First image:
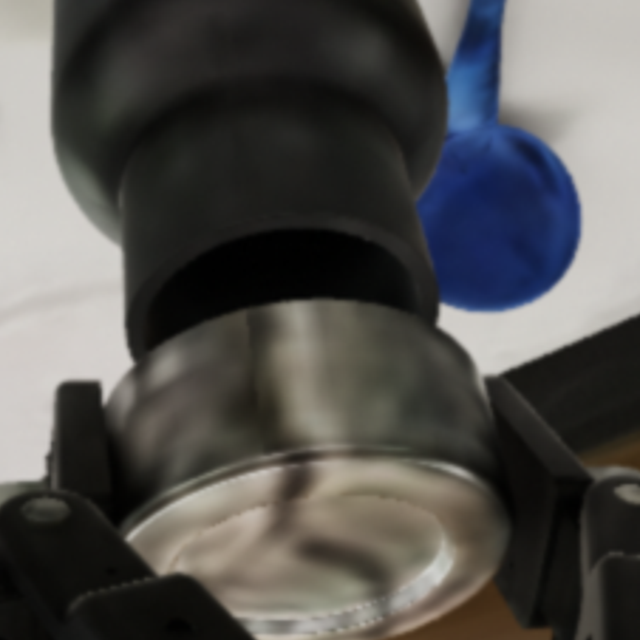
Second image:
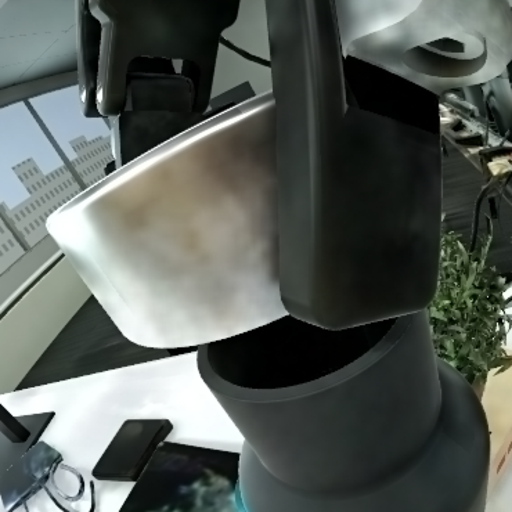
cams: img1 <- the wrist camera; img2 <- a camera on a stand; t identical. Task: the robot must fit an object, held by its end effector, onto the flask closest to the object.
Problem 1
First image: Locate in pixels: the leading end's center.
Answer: (292, 429)
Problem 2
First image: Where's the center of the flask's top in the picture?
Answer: (284, 329)
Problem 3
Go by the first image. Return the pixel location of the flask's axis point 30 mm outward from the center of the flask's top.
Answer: (309, 499)
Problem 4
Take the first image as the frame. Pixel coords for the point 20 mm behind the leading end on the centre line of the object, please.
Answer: (309, 550)
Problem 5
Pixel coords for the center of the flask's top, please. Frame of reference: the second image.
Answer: (300, 309)
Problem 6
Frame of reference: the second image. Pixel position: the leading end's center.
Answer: (255, 244)
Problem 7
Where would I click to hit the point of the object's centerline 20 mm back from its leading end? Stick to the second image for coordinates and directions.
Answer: (201, 144)
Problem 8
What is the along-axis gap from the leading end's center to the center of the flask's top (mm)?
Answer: 16.7 mm
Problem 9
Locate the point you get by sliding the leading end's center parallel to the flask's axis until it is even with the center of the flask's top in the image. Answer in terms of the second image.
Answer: (291, 315)
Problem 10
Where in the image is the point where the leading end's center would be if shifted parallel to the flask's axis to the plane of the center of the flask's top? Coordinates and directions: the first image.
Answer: (279, 339)
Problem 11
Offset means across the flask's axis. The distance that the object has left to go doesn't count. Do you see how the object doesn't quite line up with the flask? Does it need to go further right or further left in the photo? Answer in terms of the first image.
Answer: It needs to go further right.
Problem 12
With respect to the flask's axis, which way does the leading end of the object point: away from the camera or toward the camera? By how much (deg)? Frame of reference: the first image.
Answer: away, 1°
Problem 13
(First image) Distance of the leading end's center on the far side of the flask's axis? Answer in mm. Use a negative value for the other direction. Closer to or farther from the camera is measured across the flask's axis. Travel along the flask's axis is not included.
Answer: 2.2
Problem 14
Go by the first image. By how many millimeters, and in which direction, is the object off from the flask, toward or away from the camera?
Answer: 2.2 mm away from the camera
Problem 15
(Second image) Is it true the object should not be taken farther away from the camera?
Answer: No
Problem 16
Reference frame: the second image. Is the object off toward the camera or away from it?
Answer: toward
